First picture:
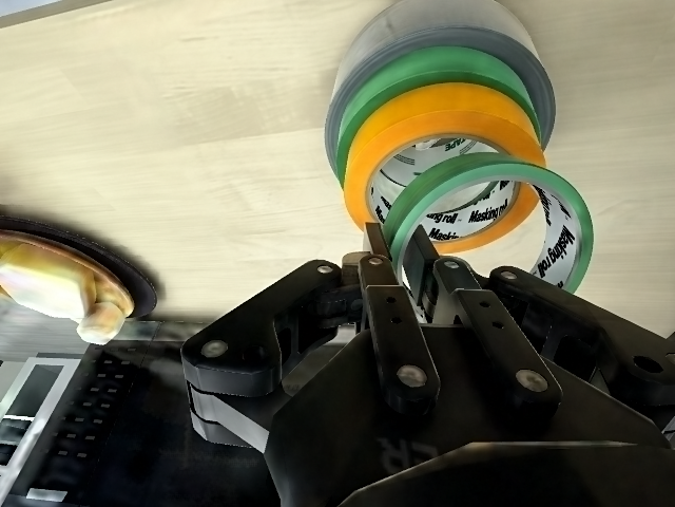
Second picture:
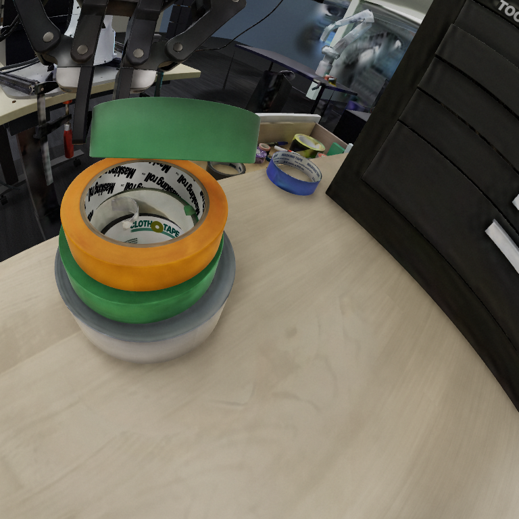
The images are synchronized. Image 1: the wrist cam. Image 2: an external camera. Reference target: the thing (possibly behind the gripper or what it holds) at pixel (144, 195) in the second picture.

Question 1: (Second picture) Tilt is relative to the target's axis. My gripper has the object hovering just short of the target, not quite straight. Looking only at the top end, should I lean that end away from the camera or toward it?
Toward the camera.
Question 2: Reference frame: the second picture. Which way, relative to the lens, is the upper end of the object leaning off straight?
Away from the lens
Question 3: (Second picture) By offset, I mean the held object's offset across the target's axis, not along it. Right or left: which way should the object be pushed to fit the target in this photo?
It should be pushed to the left.
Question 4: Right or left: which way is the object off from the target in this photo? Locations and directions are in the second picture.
It's off to the right.
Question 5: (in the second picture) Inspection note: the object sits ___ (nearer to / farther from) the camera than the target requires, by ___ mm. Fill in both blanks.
Farther from, 1 mm
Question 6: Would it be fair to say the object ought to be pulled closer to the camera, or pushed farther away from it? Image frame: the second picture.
pulled
